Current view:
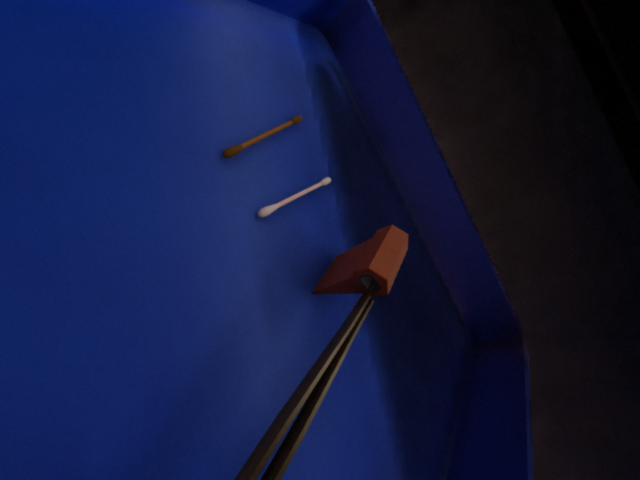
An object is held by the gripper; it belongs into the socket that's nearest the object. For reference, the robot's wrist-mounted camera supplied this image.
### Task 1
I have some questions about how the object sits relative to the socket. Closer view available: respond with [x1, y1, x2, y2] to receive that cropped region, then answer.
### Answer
[300, 250, 410, 360]
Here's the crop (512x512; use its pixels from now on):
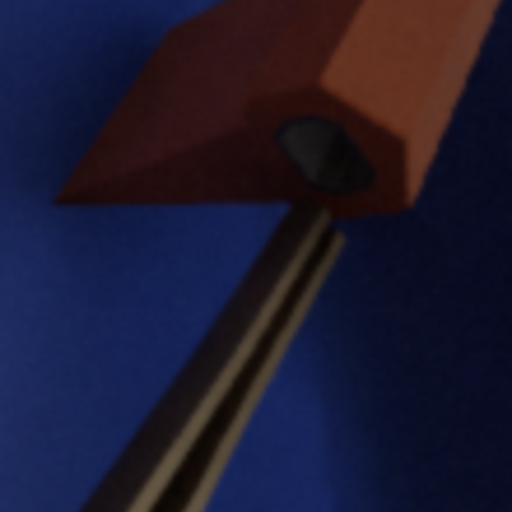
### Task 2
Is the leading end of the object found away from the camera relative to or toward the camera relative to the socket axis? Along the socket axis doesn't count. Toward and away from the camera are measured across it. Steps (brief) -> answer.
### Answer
Leading end at (316, 225), socket at (324, 155)
Gap along the axis ≈ 3.5 mm
Pushed straight in, it lands at (328, 199)
Its miss has a component of 36.7 px away from the camera
Scale that way ≈ 6.43 px/mm
Offset = 36.7 / 6.43 = 5.7 mm
=> away
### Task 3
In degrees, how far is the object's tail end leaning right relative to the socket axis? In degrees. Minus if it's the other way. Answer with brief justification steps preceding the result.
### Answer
Leading end at (316, 225)
20 mm back along its center line: (219, 385)
If it were straight, that would be at (233, 393)
The difference has a component of 15.7 px left
At about 11.98 px/mm, that's 15.7 / 11.98 = 1.3 mm
Its tail end leans asin(1.3 / 20) = 4° that way, so its leading end points right
=> -4
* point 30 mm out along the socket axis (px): (192, 414)
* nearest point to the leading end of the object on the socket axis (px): (311, 181)
